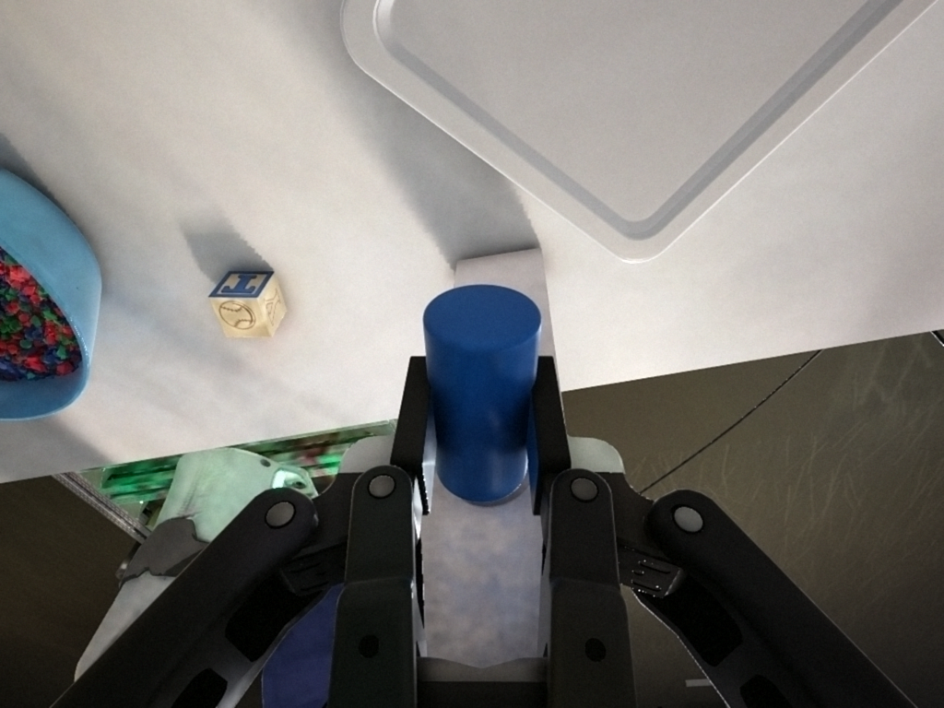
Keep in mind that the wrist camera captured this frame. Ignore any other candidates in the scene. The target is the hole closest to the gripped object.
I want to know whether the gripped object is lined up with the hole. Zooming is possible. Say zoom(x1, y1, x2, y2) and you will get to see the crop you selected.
zoom(150, 280, 570, 700)
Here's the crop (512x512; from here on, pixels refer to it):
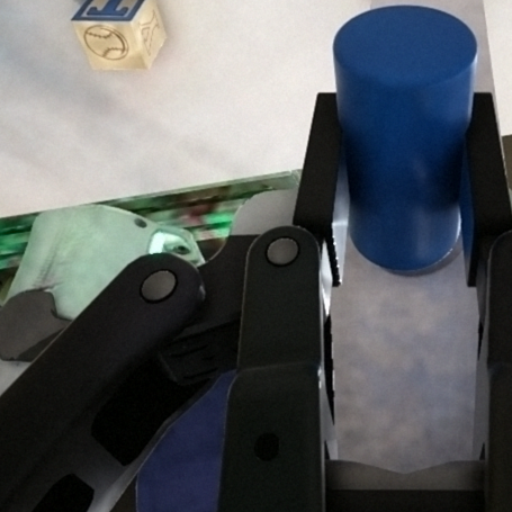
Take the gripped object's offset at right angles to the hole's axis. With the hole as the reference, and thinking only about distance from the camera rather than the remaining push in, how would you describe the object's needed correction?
Further from the camera
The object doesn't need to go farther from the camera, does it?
Yes, it does.
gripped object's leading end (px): (403, 225)
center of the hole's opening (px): (415, 226)
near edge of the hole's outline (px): (430, 273)
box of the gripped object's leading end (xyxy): [348, 184, 459, 273]
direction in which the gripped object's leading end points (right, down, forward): [0.01, 0.79, 0.61]
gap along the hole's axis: 17.4 mm
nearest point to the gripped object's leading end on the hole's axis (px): (404, 189)
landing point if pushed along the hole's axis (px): (415, 262)
